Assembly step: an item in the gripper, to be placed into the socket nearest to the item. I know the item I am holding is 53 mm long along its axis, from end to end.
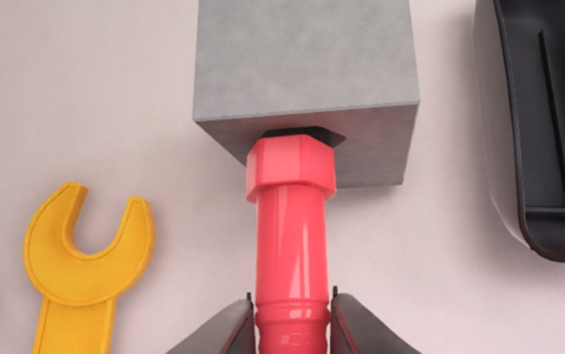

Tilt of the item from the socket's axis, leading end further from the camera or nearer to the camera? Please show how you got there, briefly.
If it were straight, the item would be seen about 74° from end-on
It's seen about 65° from end-on
Its rear end leans 74 - 65 = 9° nearer to the camera, so its leading end points further from the camera
So: further

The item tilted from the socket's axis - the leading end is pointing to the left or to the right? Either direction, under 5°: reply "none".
none

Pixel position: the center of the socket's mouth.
(300, 141)

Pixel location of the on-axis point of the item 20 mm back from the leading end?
(291, 236)

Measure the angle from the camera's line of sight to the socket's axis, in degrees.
72

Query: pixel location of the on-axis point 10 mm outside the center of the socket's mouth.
(301, 181)

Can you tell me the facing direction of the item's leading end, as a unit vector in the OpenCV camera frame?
[-0.03, -0.89, 0.46]

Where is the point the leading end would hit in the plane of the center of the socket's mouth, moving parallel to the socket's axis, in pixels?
(289, 139)

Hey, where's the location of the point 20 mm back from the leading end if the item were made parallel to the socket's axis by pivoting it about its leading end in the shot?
(291, 239)
